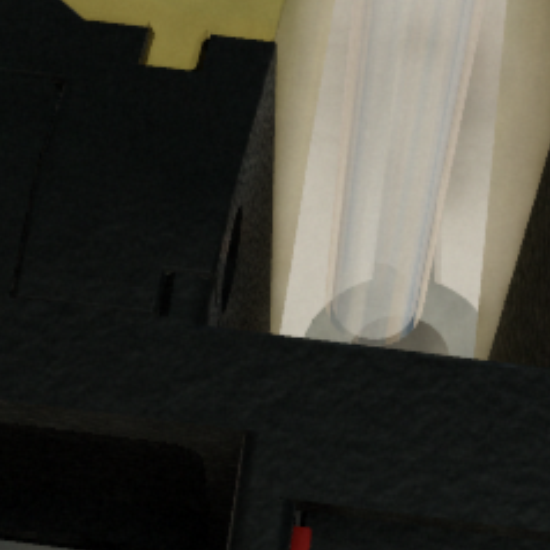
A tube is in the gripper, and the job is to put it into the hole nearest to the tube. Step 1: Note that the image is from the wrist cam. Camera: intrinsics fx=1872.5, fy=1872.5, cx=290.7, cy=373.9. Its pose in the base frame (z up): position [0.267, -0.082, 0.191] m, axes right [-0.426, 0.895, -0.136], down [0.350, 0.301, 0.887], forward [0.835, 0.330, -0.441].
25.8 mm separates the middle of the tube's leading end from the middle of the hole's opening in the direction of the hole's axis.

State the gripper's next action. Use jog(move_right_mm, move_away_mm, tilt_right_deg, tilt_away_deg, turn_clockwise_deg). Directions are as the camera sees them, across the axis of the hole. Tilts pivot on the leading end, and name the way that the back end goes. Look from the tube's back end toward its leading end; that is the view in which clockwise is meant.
jog(3.0, 3.7, -5, 5, 0)

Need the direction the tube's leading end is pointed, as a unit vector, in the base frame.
[0.91, 0.40, -0.08]

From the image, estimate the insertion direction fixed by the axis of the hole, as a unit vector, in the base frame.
[0.87, 0.49, 0.00]

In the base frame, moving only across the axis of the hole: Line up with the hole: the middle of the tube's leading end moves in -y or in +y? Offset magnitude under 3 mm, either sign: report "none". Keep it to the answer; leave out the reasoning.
none

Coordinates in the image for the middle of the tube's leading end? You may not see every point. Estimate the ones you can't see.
(373, 300)

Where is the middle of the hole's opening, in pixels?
(397, 361)

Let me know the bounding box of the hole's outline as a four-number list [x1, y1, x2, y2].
[345, 315, 450, 408]

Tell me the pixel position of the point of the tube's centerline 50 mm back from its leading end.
(400, 122)

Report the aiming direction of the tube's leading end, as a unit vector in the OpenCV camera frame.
[-0.02, 0.37, 0.93]

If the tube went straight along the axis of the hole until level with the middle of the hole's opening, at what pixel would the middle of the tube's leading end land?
(379, 384)

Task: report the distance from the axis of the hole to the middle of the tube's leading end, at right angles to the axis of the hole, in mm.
4.7 mm
